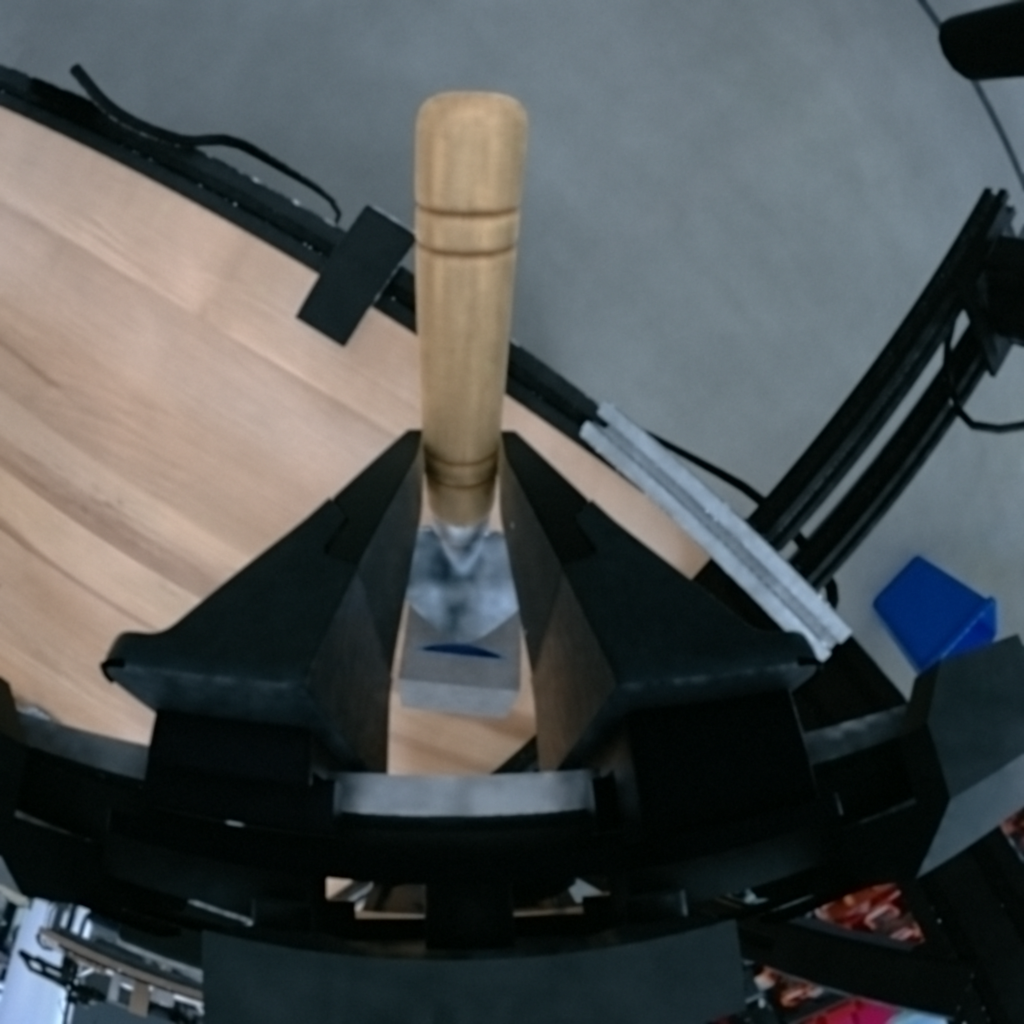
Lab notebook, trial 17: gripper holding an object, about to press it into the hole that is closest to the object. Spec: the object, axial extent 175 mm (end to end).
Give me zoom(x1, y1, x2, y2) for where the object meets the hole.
zoom(300, 400, 600, 700)
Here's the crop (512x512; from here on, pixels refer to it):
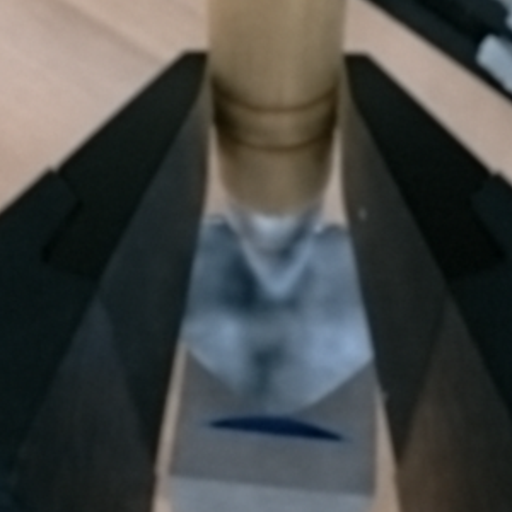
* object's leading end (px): (278, 413)
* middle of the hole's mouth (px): (276, 426)
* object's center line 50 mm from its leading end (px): (277, 292)
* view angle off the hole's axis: 24 degrees
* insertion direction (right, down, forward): [-0.17, 0.63, 0.75]
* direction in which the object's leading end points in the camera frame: [-0.08, 0.64, 0.76]
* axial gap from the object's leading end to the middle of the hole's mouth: 14.3 mm
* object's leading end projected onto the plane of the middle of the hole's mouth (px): (273, 437)
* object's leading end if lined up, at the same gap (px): (281, 401)
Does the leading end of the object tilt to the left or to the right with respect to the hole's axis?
right
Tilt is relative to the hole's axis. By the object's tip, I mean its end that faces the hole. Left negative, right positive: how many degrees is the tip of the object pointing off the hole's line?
5°
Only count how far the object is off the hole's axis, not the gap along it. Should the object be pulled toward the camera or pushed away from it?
pushed
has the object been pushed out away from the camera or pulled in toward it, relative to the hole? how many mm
pulled in toward the camera, 3.1 mm
